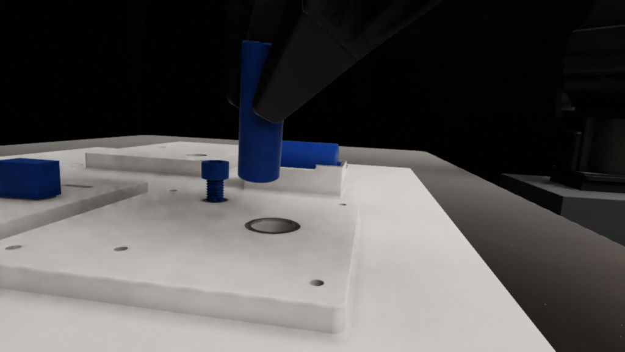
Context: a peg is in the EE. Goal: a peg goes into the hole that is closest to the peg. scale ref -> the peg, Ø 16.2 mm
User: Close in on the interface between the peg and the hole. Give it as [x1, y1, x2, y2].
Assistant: [150, 0, 420, 270]
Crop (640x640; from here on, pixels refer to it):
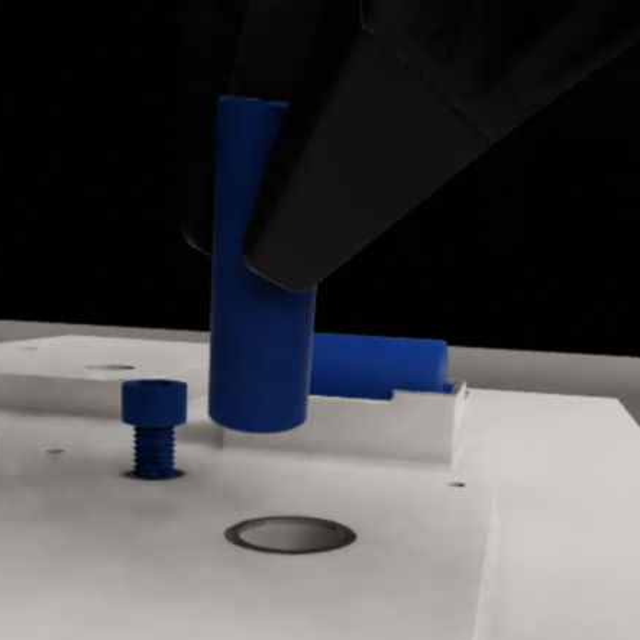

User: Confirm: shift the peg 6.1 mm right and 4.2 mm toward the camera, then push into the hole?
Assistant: No. Tilt the peg's upper end 11 deg away from the camera, pivoting on its bottom. Then make that move, and slide it straight in.

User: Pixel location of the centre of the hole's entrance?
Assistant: (291, 533)

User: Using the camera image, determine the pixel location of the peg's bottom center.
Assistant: (257, 416)

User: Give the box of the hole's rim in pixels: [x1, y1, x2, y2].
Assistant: [239, 519, 343, 549]

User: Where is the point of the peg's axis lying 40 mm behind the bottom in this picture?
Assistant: (270, 165)

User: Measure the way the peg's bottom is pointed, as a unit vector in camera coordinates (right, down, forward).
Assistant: [-0.10, 0.94, 0.34]

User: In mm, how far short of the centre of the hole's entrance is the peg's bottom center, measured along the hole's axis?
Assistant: 18.6 mm

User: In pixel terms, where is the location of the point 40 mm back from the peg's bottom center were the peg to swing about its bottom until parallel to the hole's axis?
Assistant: (264, 166)

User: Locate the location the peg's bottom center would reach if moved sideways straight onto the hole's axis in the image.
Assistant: (295, 422)
